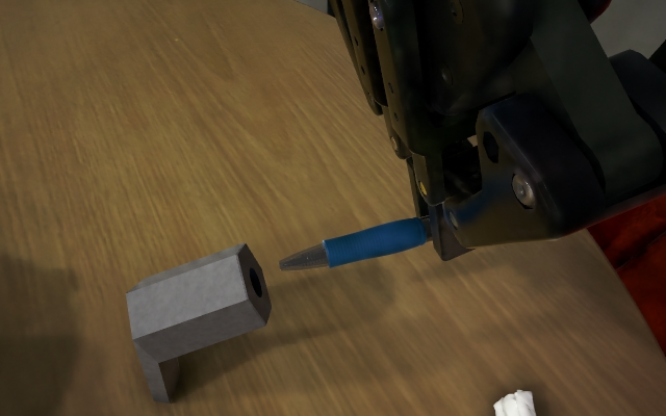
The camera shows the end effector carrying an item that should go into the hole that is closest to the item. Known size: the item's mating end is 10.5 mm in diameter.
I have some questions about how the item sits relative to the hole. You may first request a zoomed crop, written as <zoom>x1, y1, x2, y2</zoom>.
<zoom>180, 180, 350, 350</zoom>
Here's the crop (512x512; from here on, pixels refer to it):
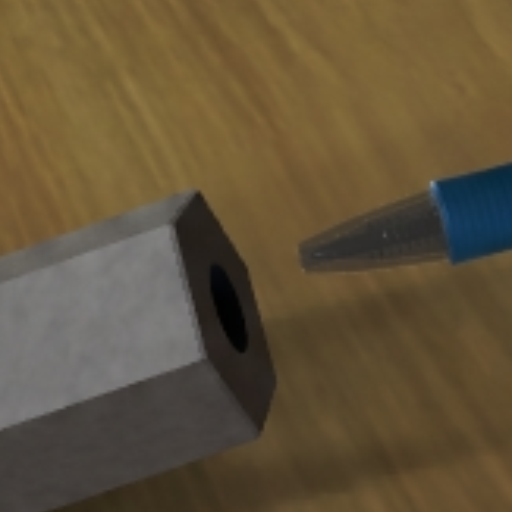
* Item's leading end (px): (299, 259)
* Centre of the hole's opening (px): (228, 308)
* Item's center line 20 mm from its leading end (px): (465, 218)
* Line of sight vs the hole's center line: 75.1°
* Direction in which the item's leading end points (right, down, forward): [-0.96, 0.22, -0.19]
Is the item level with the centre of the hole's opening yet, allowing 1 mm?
No
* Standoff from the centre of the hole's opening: 10.8 mm
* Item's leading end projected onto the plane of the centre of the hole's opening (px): (212, 289)
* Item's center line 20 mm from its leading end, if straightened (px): (462, 201)
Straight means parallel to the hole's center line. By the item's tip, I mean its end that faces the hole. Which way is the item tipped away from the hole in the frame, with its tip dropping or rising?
rising
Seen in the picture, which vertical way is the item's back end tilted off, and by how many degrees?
Down, 5.5°
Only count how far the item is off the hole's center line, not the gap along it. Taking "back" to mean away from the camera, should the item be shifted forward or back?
back
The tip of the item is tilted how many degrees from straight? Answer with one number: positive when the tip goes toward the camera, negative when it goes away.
+14.1°
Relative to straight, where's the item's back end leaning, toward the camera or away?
It's leaning away from the camera.
